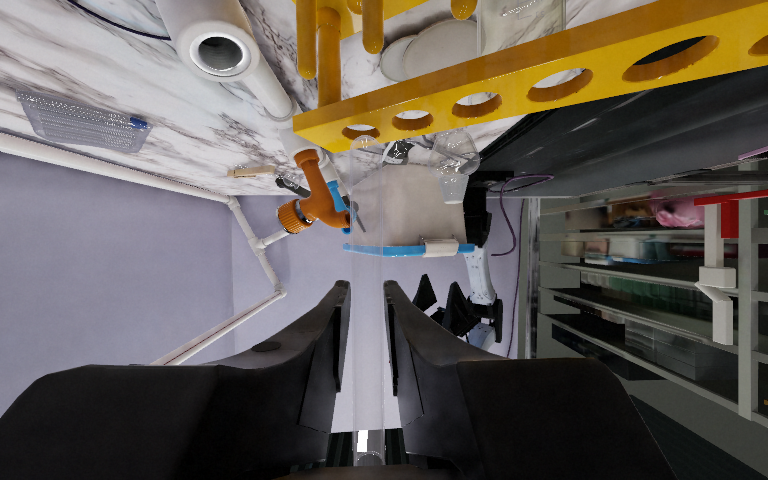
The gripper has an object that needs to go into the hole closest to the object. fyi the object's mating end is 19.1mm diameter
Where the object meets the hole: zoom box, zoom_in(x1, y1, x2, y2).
zoom_in(290, 90, 450, 250)
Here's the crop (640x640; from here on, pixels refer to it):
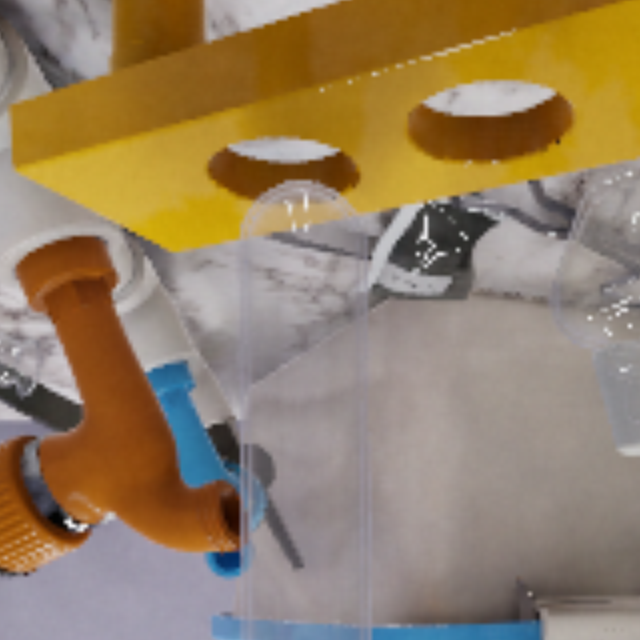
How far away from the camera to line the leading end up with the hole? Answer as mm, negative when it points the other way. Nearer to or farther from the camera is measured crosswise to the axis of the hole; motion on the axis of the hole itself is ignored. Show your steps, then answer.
Leading end at (302,186), hole at (283,174)
Gap along the axis ≈ 0.4 mm
Pushed straight in, it lands at (302,184)
Its miss has a component of 9.6 px farther from the camera
Scale that way ≈ 2.9 px/mm
Offset = 9.6 / 2.9 = 3.3 mm
=> -3.3
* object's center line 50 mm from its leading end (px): (306,516)
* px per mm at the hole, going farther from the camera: 3.0
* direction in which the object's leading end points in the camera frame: [-0.01, -1.00, 0.00]
